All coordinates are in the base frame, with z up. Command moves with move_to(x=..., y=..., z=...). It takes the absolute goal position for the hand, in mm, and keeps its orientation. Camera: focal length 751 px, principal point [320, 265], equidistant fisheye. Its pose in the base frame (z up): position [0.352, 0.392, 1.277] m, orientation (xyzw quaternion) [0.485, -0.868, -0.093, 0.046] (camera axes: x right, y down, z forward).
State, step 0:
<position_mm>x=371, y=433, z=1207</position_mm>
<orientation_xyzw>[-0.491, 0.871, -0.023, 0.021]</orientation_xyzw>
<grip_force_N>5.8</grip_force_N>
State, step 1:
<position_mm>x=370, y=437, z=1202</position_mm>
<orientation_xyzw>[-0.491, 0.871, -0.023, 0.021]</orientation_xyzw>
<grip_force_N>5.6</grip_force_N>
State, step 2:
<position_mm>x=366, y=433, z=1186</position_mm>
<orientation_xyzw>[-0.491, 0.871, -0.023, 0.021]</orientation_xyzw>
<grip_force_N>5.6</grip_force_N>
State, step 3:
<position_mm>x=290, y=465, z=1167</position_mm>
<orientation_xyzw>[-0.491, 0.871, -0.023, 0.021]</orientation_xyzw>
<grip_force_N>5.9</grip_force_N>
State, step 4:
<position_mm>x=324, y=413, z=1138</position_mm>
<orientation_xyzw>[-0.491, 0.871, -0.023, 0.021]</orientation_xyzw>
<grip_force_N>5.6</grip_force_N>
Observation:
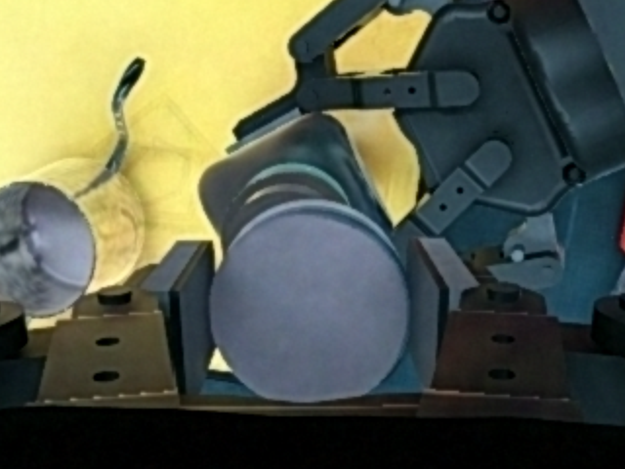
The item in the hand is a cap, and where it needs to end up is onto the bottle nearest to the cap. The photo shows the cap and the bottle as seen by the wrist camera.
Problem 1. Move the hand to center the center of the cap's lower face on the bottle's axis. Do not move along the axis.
move_to(x=330, y=418, z=1138)
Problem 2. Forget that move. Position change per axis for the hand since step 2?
x=-42, y=-20, z=-48
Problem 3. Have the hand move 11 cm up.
move_to(x=324, y=413, z=1248)
